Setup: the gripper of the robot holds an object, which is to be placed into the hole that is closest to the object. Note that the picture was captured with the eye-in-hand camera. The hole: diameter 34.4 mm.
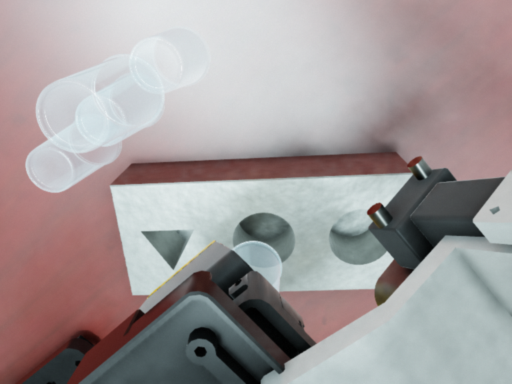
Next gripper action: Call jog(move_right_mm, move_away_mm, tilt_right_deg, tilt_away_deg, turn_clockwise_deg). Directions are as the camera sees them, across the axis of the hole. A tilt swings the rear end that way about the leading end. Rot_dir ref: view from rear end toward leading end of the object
jog(5.0, -14.2, 0, 8, 0)
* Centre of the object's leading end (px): (253, 267)
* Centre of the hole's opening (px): (263, 241)
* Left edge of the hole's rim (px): (232, 239)
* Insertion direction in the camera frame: [0.03, -0.38, 0.92]
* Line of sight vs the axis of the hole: 29 degrees
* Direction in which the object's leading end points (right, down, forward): [0.03, -0.24, 0.97]
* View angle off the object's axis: 25 degrees
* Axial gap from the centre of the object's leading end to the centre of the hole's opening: 5 mm
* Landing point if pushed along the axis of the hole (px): (253, 262)
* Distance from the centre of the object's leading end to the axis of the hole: 15 mm
